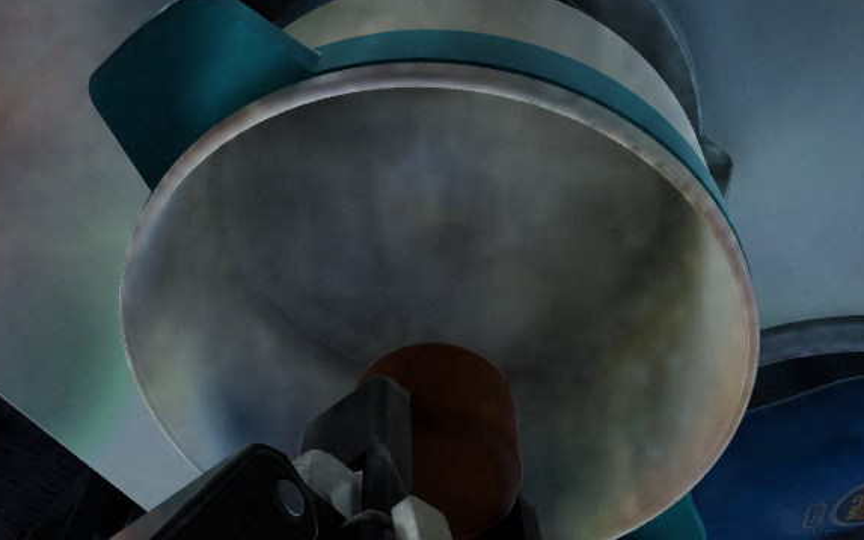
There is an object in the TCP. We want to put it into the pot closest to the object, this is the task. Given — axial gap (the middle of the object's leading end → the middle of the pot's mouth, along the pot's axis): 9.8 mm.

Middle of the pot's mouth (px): (429, 364)
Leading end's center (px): (432, 399)
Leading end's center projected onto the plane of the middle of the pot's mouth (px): (436, 365)
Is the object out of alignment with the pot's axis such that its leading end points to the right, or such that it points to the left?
Left
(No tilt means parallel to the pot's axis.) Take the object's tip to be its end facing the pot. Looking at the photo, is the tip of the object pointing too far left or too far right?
It's pointing too far left.
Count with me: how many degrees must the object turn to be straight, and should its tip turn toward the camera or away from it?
3 degrees, toward the camera.
